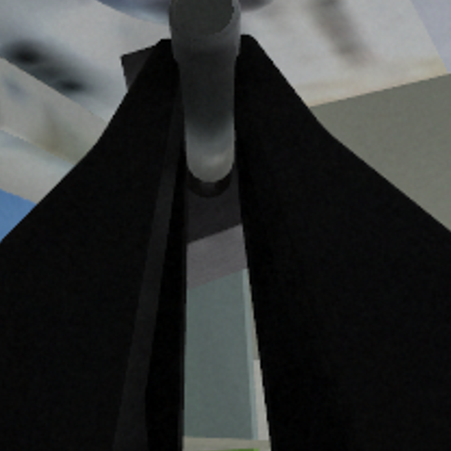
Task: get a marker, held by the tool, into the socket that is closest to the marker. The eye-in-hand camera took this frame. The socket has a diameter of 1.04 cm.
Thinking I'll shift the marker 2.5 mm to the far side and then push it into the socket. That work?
No. Tilt the marker's tail end 4° to the far side, pivoting on its leading end. Then make that move, and slide it straight in.

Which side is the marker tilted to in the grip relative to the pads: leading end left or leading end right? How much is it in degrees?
0°

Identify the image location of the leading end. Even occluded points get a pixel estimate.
(210, 160)

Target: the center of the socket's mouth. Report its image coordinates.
(208, 174)

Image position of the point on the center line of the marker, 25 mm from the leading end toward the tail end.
(208, 118)

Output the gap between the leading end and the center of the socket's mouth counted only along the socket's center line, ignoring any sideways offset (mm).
15.3

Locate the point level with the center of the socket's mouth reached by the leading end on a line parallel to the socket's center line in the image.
(210, 185)

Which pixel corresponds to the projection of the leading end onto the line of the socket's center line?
(208, 148)
